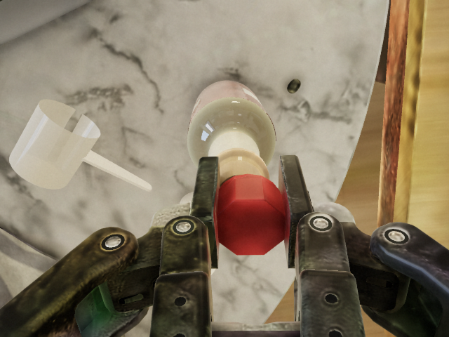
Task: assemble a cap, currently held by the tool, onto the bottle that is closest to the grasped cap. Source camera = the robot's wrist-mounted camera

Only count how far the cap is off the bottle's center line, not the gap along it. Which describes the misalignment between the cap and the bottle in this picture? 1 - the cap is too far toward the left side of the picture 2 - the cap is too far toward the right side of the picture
2
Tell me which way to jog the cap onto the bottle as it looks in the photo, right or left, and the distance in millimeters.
Left, 3 millimeters
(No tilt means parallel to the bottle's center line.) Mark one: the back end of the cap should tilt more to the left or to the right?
right
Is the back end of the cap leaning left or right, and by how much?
Left, 5°
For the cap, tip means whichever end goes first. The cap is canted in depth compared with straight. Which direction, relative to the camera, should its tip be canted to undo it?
Away from the camera
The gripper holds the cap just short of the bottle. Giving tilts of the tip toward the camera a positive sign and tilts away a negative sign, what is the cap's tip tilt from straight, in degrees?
+13°
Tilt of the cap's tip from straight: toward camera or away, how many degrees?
Toward, 13°
